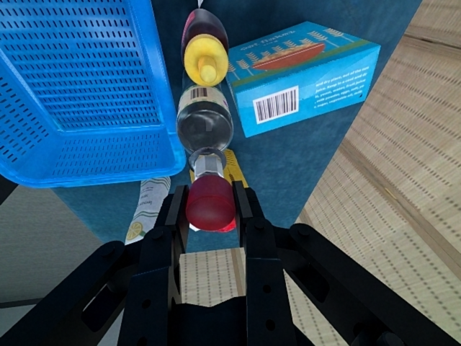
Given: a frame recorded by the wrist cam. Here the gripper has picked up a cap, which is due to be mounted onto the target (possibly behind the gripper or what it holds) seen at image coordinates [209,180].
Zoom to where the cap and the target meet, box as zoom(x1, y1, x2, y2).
zoom(160, 130, 270, 240)
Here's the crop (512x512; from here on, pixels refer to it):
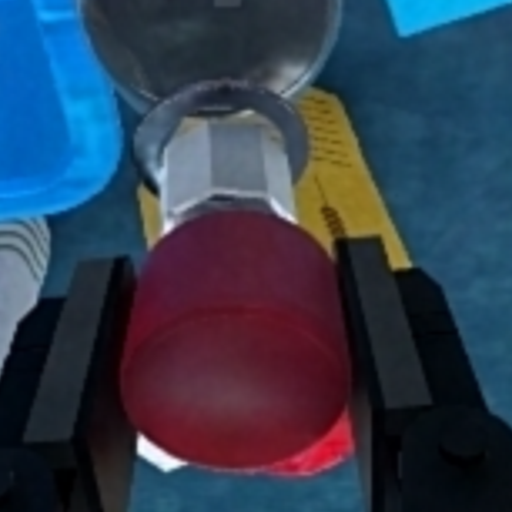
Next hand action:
Tilt the cap's tail end 4° to the right and 14° further from the camera, pivoting on its leading end. Move the cap 12 mm further from the camera. Then guide it straight on.
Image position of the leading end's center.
(239, 295)
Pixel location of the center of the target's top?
(228, 236)
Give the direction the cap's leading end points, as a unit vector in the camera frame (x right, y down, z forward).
[-0.07, -0.51, 0.86]
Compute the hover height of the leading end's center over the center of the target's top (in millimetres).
23
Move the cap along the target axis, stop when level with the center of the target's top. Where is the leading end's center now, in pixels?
(230, 187)
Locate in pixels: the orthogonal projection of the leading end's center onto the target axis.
(236, 343)
